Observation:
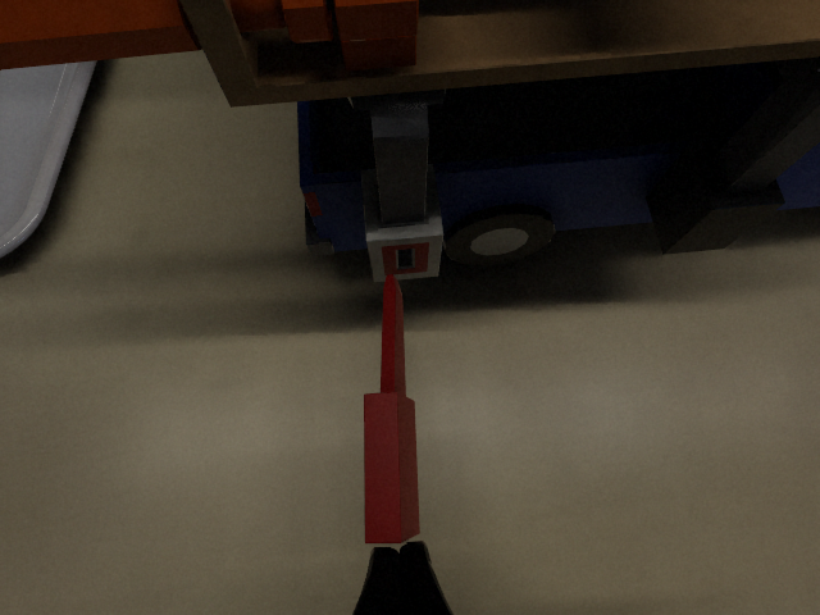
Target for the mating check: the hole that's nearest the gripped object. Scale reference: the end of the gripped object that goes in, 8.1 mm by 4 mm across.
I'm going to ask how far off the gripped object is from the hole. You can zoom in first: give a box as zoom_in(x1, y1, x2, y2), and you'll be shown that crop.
zoom_in(310, 220, 490, 400)
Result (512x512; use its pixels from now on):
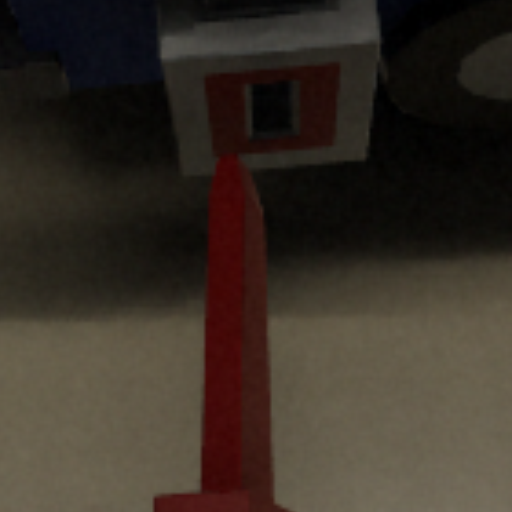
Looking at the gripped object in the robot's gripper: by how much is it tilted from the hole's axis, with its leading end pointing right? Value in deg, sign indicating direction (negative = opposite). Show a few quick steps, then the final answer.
Leading end at [235, 163]
30 mm back along its center line: [242, 441]
If it were straight, that would be at [260, 440]
The difference has a component of 17.8 px left
At about 10.0 px/mm, that's 17.8 / 10.0 = 1.8 mm
Its back end leans asin(1.8 / 30) = 3° that way, so its leading end points right
Answer: 3
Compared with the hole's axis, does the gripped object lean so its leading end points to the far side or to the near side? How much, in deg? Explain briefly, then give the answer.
If it were straight, the gripped object would be seen about 67° from end-on
It's seen about 68° from end-on
Its back end leans 68 - 67 = 1° to the far side, so its leading end points to the near side
Answer: Near side, 1°
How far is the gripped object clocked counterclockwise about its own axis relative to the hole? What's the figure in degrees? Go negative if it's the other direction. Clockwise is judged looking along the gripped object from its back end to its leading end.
16
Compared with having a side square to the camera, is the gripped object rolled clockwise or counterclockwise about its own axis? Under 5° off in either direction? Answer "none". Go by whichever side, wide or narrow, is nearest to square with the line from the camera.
Counterclockwise
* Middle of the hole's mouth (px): [272, 111]
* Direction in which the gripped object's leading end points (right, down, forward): [-0.04, -0.95, 0.32]
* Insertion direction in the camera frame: [-0.10, -0.94, 0.32]
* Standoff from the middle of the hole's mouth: 5.8 mm
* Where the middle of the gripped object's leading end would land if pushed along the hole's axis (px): [230, 114]
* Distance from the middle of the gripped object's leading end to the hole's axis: 4.6 mm
